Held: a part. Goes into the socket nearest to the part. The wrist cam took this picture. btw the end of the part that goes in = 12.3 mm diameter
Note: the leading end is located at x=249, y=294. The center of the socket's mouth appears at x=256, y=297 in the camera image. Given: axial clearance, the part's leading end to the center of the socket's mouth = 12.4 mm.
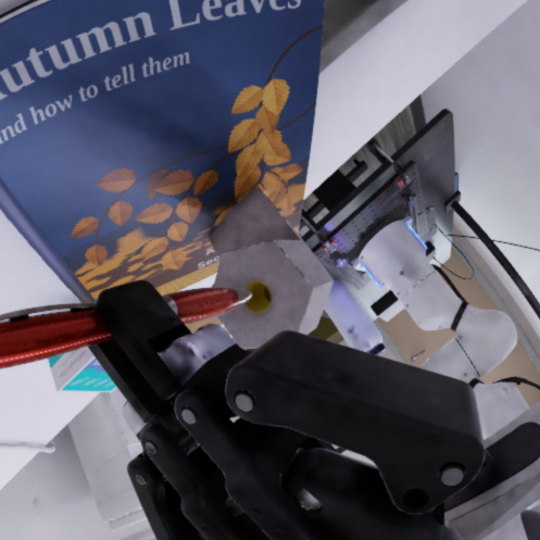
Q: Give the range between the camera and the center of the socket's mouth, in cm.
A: 18.1 cm

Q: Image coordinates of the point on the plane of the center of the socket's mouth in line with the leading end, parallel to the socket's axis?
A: x=260, y=291

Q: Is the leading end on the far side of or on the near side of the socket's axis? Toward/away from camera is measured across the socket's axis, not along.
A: Near side

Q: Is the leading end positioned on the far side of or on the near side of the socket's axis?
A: Near side

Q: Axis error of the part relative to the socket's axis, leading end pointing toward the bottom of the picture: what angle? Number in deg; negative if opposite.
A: 3

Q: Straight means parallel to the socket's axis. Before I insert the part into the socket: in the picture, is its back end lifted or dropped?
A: Lifted

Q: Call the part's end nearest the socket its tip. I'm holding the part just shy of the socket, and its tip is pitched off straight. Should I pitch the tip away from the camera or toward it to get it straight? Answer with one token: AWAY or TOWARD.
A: AWAY

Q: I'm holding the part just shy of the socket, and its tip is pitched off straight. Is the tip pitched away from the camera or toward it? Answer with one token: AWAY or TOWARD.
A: TOWARD

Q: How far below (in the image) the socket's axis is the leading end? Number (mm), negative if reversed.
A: -2

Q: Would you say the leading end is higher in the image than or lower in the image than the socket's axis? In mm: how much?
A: Higher, 2 mm
